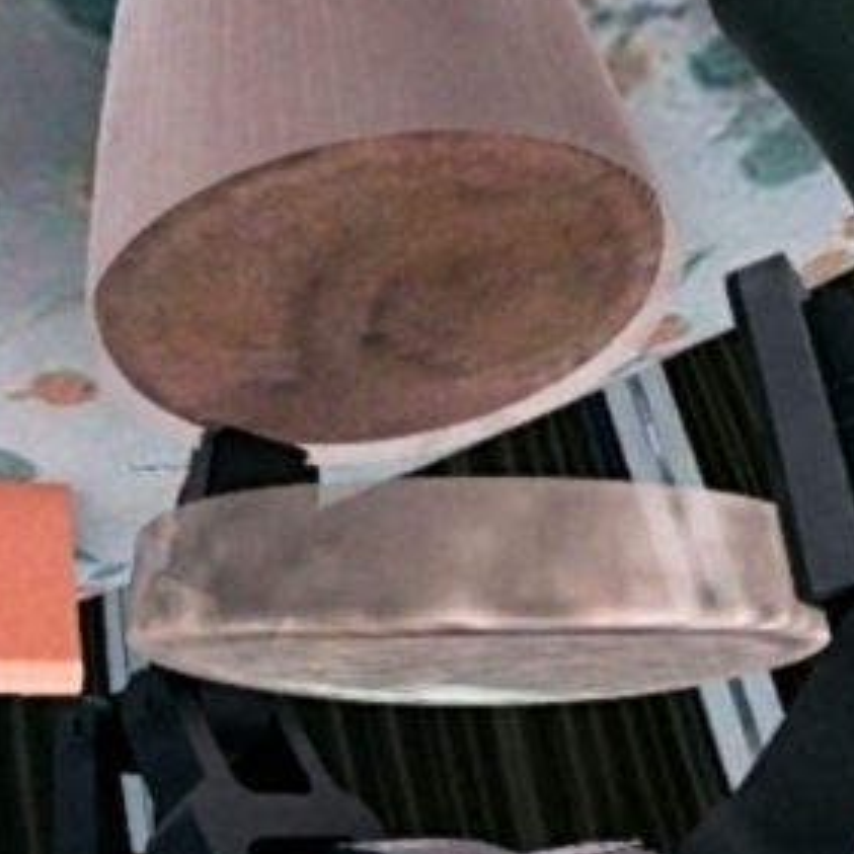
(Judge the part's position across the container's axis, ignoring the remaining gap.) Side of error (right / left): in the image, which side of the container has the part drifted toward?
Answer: Right
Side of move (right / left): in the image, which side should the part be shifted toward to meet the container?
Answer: Left
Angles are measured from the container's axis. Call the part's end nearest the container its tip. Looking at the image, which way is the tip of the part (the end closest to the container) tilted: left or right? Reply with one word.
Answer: right
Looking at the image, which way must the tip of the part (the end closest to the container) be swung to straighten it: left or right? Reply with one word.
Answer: left
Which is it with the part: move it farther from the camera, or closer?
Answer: Move it closer to the camera, 7.8 mm.
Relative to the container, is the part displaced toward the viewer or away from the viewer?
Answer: Away from the viewer
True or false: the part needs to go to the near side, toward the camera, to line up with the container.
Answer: True
